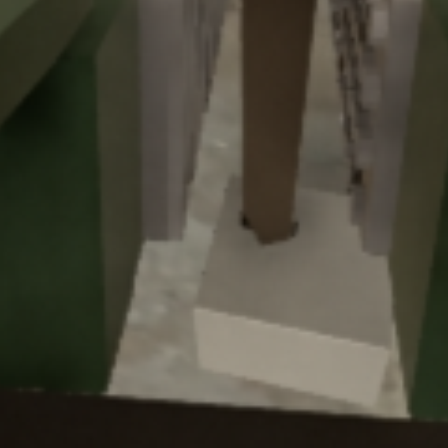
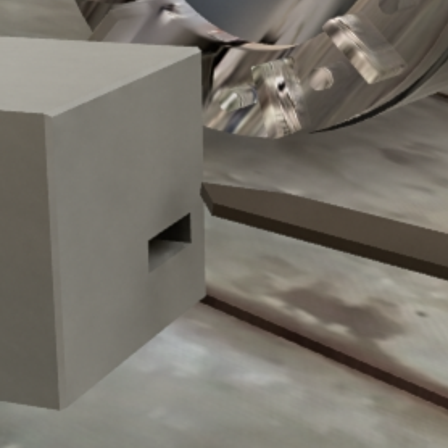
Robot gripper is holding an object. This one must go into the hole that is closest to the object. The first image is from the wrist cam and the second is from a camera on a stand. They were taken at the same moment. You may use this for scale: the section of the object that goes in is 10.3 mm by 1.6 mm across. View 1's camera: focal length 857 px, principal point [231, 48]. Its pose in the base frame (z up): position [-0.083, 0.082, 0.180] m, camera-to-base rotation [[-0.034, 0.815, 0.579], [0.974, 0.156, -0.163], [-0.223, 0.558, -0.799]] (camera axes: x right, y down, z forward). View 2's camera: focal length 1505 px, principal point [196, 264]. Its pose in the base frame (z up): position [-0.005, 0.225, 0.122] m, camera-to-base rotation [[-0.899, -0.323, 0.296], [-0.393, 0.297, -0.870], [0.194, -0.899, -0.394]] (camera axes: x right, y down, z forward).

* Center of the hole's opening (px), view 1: [268, 223]
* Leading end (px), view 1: [265, 244]
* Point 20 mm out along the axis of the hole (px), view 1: [269, 171]
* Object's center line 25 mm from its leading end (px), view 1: [269, 159]
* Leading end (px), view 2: [198, 189]
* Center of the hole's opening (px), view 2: [170, 242]
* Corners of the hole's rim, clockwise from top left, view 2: [147, 240], [190, 212], [191, 243], [148, 273]
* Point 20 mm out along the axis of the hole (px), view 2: [325, 259]
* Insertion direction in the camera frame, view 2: [-0.92, -0.11, 0.38]
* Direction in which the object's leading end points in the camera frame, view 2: [-0.91, -0.26, 0.31]
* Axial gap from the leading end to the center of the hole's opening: 0.0042 m
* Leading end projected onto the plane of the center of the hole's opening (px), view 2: [165, 186]
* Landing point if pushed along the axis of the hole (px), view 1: [265, 254]
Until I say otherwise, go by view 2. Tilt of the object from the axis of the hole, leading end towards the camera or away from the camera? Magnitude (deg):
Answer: 4° towards
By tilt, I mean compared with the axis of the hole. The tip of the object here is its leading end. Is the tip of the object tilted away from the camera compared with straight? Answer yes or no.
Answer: no
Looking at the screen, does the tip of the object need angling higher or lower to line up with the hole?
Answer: Lower
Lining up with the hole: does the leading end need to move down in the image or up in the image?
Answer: Down
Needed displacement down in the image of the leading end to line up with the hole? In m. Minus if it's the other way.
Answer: 0.0066
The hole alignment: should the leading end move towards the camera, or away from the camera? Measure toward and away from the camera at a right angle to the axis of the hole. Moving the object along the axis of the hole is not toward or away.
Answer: Away
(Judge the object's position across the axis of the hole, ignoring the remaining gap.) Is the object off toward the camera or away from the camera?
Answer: toward the camera
